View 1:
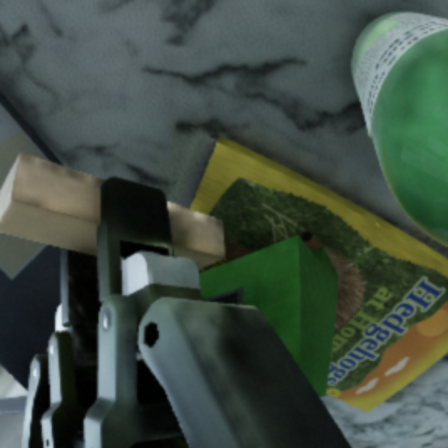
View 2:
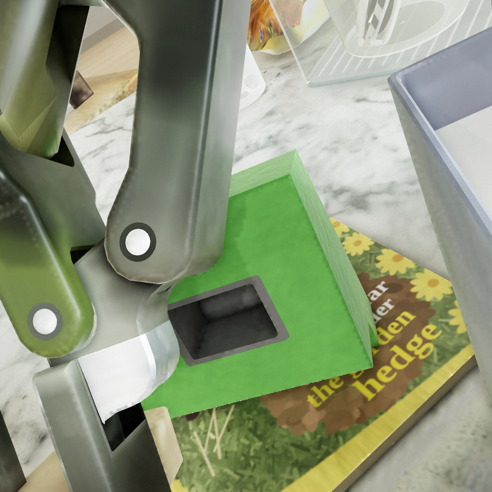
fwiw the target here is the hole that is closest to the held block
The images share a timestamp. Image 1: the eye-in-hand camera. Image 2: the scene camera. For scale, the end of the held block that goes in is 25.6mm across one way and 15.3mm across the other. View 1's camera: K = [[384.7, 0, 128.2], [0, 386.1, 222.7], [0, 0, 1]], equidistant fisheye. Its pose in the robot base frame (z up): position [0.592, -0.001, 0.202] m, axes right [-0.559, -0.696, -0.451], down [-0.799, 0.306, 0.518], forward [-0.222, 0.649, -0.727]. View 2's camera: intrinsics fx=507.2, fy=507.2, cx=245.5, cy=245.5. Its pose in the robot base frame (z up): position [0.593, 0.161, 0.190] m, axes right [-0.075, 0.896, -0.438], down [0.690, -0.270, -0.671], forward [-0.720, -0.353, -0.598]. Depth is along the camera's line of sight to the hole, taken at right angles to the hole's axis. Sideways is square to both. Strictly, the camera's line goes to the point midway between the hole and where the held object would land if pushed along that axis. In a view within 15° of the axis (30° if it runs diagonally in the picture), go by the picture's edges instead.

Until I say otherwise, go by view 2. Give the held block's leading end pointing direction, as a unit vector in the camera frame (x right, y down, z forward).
[0.10, -0.07, 0.99]
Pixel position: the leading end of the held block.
(130, 443)
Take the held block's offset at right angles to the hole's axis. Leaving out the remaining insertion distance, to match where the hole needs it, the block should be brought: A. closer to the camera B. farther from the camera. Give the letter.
A
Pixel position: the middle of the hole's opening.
(221, 323)
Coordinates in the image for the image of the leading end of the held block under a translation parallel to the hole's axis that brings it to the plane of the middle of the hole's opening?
(168, 359)
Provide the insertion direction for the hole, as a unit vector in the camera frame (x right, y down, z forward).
[0.15, -0.43, 0.89]
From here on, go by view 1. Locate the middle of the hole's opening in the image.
(209, 317)
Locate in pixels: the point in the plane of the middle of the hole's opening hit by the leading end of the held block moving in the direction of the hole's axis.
(252, 293)
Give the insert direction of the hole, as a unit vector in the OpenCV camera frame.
[0.72, 0.58, 0.40]
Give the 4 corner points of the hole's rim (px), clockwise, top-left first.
(188, 307), (238, 291), (234, 330), (181, 342)
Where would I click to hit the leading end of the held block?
(202, 249)
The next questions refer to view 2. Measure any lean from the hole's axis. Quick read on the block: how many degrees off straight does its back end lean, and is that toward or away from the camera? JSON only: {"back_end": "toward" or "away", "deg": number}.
{"back_end": "toward", "deg": 21}
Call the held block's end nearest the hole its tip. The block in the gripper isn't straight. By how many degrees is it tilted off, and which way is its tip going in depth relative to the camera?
21°, tip away from the camera
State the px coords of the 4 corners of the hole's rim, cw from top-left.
(164, 311), (252, 282), (279, 336), (193, 361)
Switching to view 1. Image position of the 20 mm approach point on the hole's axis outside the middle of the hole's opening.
(181, 296)
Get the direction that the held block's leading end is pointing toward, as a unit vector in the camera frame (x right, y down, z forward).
[0.87, 0.23, 0.44]
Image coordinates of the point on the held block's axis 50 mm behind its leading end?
(79, 217)
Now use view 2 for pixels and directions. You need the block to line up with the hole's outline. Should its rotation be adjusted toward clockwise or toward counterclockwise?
It should be adjusted toward counterclockwise.
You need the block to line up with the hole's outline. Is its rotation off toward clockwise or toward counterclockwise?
It's off toward clockwise.
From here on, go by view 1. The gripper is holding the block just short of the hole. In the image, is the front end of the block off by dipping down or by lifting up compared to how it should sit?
up
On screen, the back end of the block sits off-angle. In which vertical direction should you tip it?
Up
